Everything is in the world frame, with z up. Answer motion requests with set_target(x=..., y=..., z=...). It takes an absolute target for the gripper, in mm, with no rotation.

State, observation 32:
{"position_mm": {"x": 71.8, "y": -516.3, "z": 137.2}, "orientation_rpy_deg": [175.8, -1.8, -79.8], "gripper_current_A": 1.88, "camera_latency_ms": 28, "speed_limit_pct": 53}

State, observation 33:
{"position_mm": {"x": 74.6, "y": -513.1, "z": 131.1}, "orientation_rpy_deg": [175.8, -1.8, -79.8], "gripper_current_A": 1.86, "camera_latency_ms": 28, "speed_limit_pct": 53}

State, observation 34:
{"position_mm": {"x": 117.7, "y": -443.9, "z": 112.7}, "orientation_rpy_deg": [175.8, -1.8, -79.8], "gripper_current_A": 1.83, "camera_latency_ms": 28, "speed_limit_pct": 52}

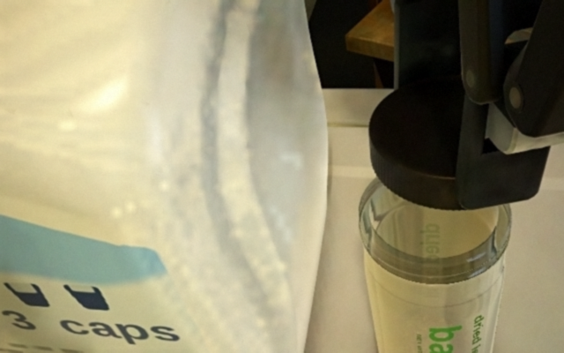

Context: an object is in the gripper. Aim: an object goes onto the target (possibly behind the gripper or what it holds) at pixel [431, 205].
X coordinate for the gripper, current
117.7

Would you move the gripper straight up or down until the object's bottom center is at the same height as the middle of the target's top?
set_target(x=117.7, y=-443.9, z=108.2)

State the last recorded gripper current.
1.83 A
